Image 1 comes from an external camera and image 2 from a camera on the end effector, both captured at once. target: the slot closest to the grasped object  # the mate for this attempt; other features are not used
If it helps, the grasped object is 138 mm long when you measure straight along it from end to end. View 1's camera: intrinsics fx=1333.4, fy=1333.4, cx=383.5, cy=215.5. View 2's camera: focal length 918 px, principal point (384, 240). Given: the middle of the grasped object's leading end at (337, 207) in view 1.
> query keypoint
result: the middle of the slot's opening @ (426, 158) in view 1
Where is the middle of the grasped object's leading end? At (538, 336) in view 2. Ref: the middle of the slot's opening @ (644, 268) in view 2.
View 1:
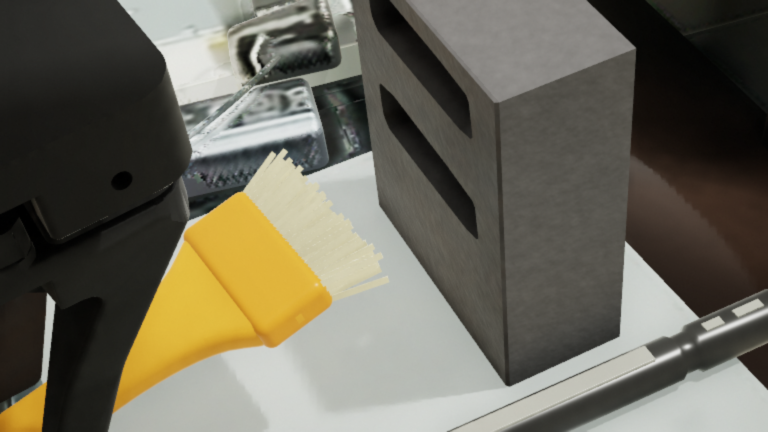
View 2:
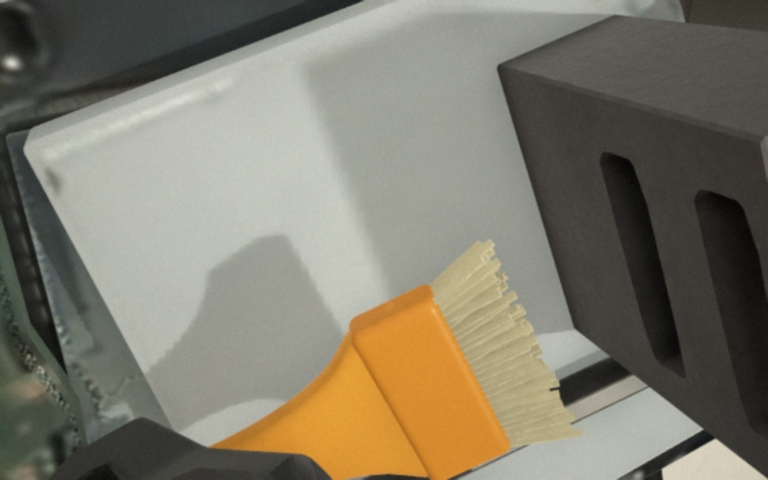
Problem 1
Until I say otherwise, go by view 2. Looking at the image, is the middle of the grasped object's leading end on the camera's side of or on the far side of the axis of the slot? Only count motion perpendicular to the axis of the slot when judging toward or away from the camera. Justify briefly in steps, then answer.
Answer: View 2: leading end at (538, 336), slot at (644, 268)
View 1: leading end at (337, 207), slot at (426, 158)
Let g be the gap along the axis, d the offset away from view 2's camera, and s the offset downward in view 2
s ≈ 2.4 mm
In view 2 it looks 19.2 mm out along the axis: 0.92 g + 0.39 d = 19.2
In view 1 it looks 2.1 mm across the axis (down is positive): 0.97 d + 0.25 s = 2.1
Solving: g = 20.2 mm, d = 1.5 mm
So: Far side
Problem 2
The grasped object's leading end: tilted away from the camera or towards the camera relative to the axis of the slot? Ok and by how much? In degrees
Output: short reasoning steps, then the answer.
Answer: If it were straight, the grasped object would be seen about 75° from end-on
It's seen about 90° from end-on
Its back end leans 90 - 75 = 15° away from the camera, so its leading end points towards the camera
So: 15° towards
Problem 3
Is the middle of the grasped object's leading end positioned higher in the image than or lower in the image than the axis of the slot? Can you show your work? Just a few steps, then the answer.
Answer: Leading end at (538, 336), slot at (644, 268)
Gap along the axis ≈ 20.2 mm
Pushed straight in, it lands at (648, 283)
Its miss has a component of 15.0 px down in the image
Scale that way ≈ 6.33 px/mm
Offset = 15.0 / 6.33 = 2.4 mm
So: Lower
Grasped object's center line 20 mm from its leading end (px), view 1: (249, 271)
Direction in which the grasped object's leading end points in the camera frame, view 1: [0.79, -0.59, 0.15]
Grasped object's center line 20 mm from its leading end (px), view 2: (423, 389)
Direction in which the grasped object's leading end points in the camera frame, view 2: [0.90, -0.43, -0.10]
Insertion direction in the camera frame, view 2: [0.90, -0.41, 0.16]
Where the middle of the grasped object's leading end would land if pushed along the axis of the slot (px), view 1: (433, 168)
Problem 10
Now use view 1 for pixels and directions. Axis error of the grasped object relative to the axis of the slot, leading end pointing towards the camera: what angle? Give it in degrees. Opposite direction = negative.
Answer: 5
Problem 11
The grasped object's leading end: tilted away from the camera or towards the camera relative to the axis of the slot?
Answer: Towards
